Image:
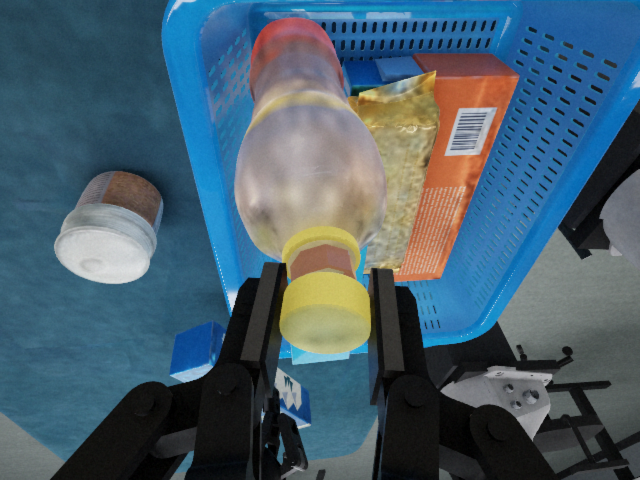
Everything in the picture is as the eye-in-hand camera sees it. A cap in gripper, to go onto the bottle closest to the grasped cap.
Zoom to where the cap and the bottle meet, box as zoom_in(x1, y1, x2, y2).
zoom_in(280, 250, 410, 380)
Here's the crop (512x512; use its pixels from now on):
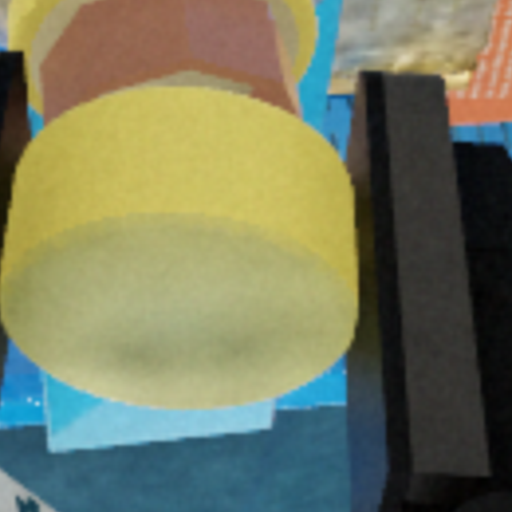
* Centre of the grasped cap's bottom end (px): [182, 188]
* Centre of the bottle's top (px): [177, 146]
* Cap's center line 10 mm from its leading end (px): [178, 286]
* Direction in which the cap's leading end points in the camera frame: [0.05, -0.70, 0.71]
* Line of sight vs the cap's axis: 53.5°
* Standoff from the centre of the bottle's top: 6.4 mm
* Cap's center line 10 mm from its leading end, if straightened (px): [196, 287]

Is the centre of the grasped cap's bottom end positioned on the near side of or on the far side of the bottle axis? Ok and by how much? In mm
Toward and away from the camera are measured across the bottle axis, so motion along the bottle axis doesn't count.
Near side, 2.4 mm

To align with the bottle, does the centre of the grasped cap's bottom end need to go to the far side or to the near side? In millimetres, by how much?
Far side, 2.4 mm

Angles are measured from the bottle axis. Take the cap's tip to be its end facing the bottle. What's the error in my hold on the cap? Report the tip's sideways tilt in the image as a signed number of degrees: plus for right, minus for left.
8.5°

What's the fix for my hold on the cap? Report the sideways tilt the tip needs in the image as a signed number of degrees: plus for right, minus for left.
-8.5°

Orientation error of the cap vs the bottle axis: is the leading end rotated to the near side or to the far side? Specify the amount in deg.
Far side, 1.4°
